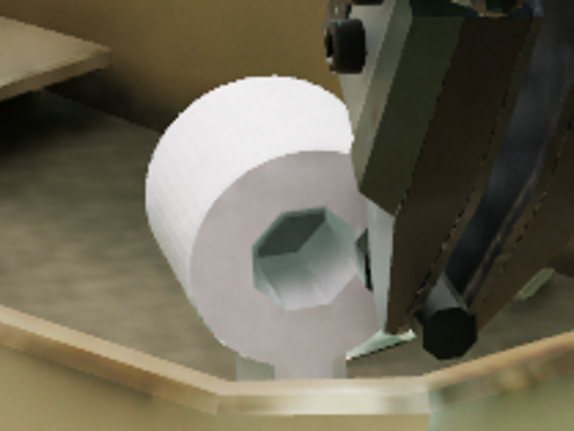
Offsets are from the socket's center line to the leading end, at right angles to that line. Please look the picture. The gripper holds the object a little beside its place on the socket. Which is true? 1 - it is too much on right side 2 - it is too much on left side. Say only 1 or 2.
1
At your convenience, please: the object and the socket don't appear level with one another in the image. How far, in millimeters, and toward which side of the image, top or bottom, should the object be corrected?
Toward the bottom, 2 mm
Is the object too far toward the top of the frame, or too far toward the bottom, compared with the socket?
Too far toward the top
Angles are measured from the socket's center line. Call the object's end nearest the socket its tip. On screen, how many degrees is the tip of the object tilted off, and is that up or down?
2°, down
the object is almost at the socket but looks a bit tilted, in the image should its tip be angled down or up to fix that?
its tip should be angled up.
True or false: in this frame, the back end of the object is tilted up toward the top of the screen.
True
